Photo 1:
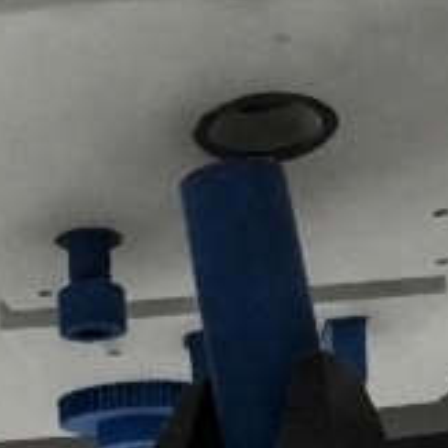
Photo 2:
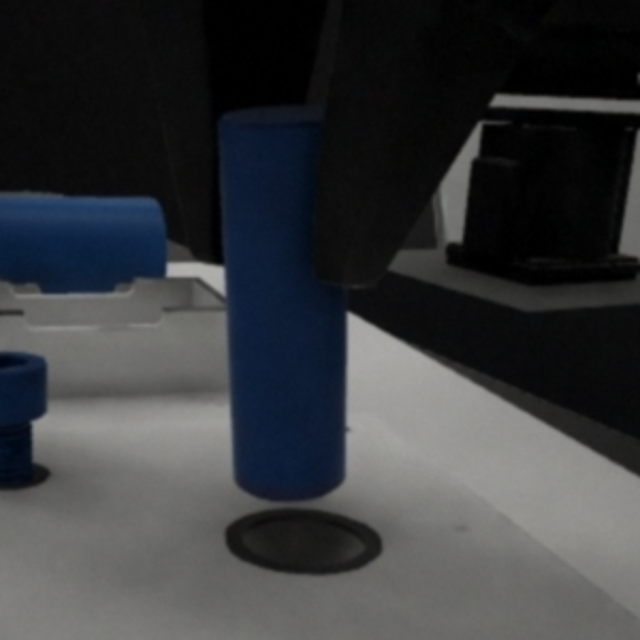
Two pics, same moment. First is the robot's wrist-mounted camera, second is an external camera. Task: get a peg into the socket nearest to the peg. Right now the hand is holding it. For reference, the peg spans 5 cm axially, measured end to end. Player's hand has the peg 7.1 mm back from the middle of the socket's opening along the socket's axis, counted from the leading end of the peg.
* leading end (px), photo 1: [231, 176]
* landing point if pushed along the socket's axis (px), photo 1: [227, 134]
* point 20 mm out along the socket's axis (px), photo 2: [312, 401]
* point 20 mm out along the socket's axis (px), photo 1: [280, 253]
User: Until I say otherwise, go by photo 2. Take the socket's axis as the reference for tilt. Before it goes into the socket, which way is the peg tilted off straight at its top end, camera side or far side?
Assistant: Camera side
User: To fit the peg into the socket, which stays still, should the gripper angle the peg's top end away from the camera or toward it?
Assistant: Angle the top end 6.3 degrees away from the camera.
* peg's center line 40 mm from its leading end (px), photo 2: [283, 194]
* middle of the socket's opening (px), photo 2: [303, 538]
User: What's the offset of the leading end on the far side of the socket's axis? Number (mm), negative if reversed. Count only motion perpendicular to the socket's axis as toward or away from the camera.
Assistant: +5
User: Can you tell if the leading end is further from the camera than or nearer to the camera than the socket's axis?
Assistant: further
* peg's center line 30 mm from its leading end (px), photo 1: [267, 376]
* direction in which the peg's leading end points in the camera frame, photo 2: [0.04, 0.91, 0.41]
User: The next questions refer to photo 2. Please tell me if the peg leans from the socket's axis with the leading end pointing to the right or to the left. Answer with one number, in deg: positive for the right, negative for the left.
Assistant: +4.2
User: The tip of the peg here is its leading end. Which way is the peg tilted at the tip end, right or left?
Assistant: Right
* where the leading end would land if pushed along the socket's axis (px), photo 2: [286, 522]
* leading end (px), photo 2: [289, 477]
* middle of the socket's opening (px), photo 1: [265, 130]
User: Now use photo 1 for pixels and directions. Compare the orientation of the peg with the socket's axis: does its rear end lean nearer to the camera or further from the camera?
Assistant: further
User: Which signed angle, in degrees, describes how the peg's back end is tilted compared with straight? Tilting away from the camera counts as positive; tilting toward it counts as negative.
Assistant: +6.5°
